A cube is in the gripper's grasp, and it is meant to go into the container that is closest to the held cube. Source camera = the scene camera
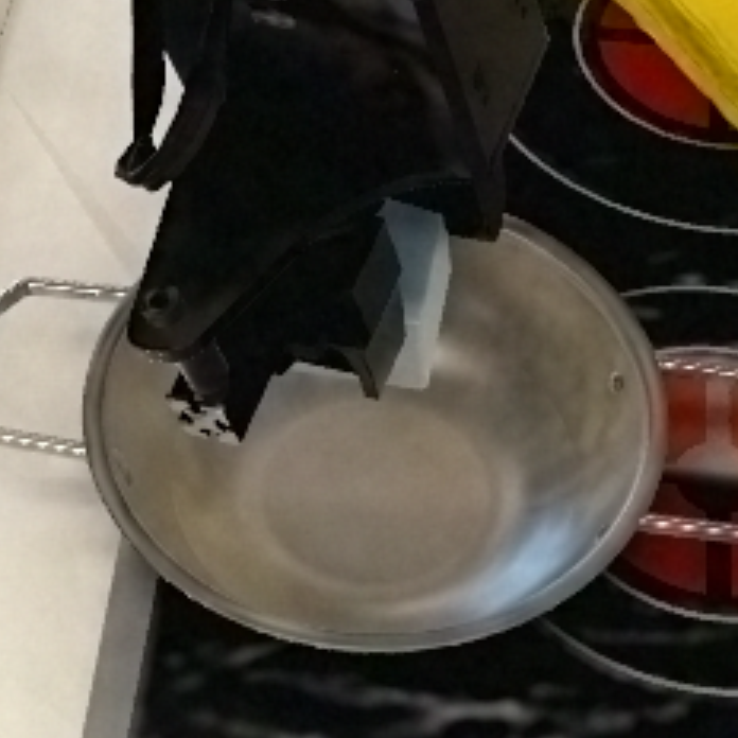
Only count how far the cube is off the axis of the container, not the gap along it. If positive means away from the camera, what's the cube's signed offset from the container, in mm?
+13.5 mm
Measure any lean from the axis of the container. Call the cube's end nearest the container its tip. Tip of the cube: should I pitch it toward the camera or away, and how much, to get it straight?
Toward, 10.8°
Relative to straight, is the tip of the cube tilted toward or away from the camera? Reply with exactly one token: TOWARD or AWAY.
AWAY
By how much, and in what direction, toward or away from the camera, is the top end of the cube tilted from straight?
10.8° toward the camera
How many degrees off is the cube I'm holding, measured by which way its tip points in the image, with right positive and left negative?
4.5°
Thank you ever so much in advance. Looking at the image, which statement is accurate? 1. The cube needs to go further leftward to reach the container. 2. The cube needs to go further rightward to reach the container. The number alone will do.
2
